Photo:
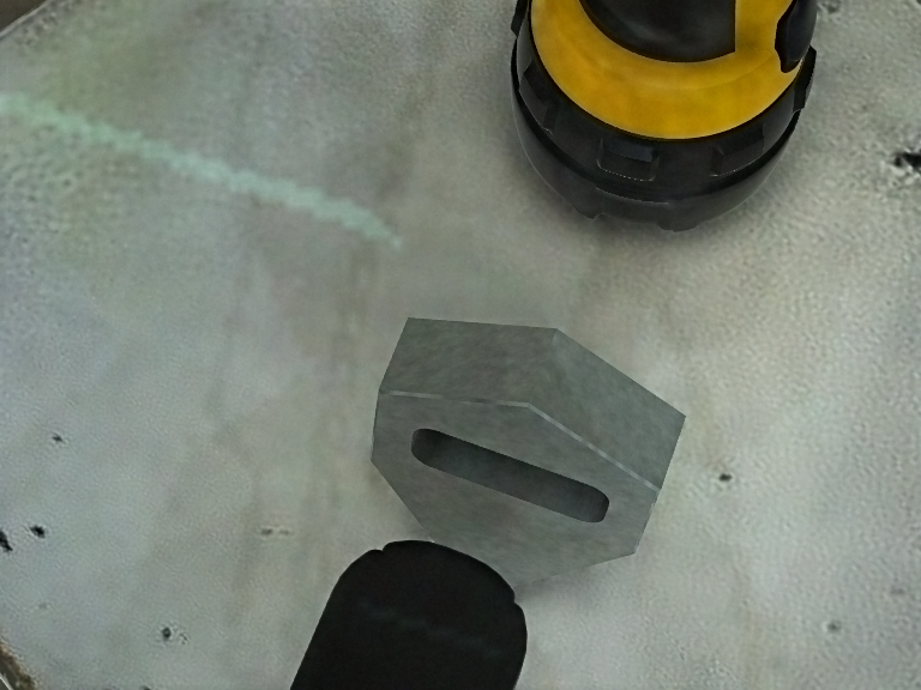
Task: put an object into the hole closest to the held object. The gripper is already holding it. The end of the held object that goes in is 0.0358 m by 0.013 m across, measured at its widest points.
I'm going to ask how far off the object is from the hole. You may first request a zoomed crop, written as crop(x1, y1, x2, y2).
crop(270, 230, 730, 690)
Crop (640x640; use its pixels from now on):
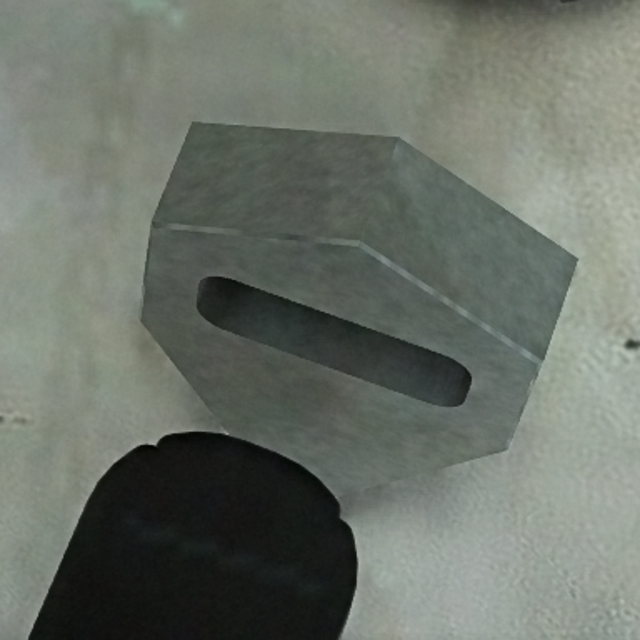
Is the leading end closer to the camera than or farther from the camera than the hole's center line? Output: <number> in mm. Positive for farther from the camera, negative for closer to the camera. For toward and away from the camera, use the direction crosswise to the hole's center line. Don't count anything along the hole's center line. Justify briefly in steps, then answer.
Leading end at (259,453), hole at (332,342)
Gap along the axis ≈ 17.9 mm
Pushed straight in, it lands at (302,342)
Its miss has a component of 11.0 px farther from the camera
Scale that way ≈ 2.91 px/mm
Offset = 11.0 / 2.91 = 3.8 mm
Answer: 3.8
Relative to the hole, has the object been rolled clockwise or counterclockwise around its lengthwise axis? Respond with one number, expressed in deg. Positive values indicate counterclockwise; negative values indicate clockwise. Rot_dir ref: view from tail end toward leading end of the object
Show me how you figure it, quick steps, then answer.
Across its leading end, its midline runs from (196,429) to (323,478)
Matched to the hole, that would run from (196,429) to (323,478)
So it's rolled about 0°
Answer: 0
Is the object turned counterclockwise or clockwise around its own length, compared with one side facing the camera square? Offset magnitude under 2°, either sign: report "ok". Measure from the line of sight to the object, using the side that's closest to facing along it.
counterclockwise
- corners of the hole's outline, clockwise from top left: (201,268), (477,366), (459,414), (193,318)
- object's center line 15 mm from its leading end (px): (220,550)
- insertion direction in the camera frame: [0.33, -0.83, 0.44]
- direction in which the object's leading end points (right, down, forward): [0.36, -0.84, 0.40]
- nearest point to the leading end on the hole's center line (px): (290,454)
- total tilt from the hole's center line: 3°
